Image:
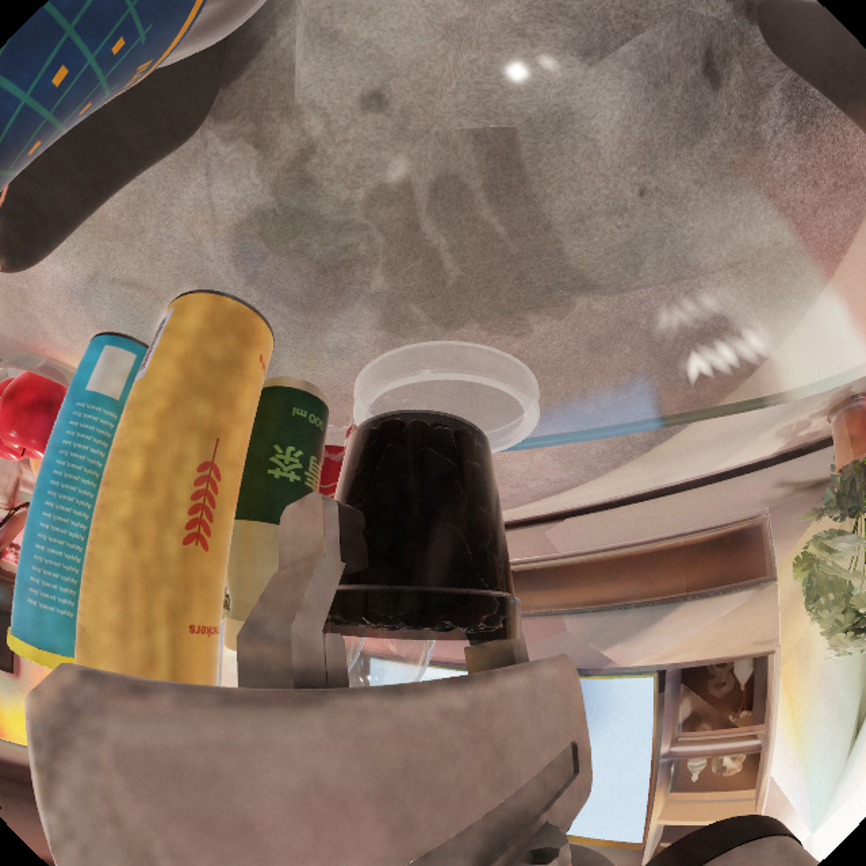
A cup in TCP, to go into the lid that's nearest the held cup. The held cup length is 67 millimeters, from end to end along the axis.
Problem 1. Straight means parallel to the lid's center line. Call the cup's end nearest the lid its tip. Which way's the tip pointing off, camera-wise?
Away from the camera.

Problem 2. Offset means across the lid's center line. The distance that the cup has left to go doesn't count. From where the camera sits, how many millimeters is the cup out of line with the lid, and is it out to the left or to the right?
9.6 mm, to the left

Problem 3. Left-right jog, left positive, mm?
-9.6 mm

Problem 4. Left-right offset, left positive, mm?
9.6 mm
